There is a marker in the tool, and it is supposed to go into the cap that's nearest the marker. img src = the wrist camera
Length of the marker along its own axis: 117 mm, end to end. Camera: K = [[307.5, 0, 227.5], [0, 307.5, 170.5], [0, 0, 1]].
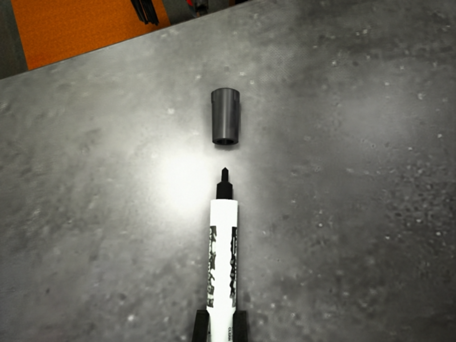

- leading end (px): (225, 167)
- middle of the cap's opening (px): (225, 141)
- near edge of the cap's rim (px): (225, 139)
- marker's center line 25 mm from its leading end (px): (224, 207)
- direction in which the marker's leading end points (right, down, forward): [0.03, -0.97, 0.24]
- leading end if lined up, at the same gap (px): (225, 166)
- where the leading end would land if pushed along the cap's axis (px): (225, 142)

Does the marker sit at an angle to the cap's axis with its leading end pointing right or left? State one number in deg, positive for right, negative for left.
1

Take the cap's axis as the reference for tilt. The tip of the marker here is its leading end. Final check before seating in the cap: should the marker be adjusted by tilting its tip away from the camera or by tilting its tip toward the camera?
It should be adjusted by tilting its tip 3° toward the camera.

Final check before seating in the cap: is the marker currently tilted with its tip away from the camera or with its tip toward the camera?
It is tilted with its tip 3° away from the camera.

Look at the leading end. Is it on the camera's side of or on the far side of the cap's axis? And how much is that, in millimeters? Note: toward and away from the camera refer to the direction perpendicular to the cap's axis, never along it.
1.6 mm to the far side
